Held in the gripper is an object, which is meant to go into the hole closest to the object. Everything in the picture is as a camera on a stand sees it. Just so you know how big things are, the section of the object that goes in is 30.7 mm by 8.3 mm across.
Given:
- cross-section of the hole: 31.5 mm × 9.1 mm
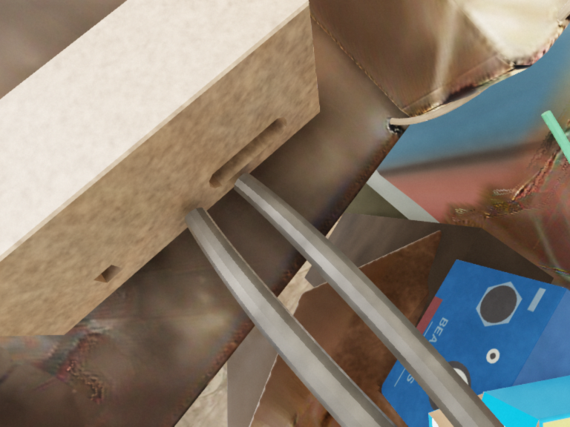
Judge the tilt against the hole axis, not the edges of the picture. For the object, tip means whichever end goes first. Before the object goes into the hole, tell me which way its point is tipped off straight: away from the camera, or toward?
Away
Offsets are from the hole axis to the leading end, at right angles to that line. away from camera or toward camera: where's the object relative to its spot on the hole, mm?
away from camera, 3 mm
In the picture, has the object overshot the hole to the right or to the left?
It has overshot to the left.
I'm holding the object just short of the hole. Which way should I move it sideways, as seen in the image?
Right.
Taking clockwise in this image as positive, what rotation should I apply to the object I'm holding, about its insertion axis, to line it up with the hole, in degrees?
-12°
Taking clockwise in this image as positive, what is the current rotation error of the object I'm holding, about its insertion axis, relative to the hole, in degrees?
+12°
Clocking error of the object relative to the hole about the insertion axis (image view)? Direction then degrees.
CW 12 deg
